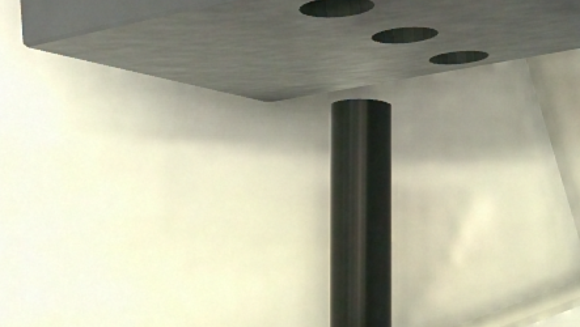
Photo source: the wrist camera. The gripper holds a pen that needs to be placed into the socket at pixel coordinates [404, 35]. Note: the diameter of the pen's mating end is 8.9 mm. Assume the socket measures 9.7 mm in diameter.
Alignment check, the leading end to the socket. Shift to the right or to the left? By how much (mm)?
7.1 mm right
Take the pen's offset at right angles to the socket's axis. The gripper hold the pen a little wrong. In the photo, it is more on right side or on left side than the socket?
Left side
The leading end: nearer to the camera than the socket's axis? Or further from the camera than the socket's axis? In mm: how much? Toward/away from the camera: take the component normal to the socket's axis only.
1.3 mm further
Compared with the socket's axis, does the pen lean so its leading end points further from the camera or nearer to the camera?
further
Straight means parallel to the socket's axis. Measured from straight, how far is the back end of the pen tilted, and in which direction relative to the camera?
2°, toward the camera
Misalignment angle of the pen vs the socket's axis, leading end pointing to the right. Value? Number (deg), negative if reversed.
4
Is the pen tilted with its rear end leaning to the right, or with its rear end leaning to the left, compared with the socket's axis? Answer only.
left
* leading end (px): (360, 105)
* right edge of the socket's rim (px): (438, 32)
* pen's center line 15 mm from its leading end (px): (360, 208)
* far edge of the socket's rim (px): (404, 43)
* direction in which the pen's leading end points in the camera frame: [0.00, -1.00, 0.07]
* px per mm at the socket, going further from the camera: 1.6
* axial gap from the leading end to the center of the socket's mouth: 9.5 mm
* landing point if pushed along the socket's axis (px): (355, 41)
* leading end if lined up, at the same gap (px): (409, 100)
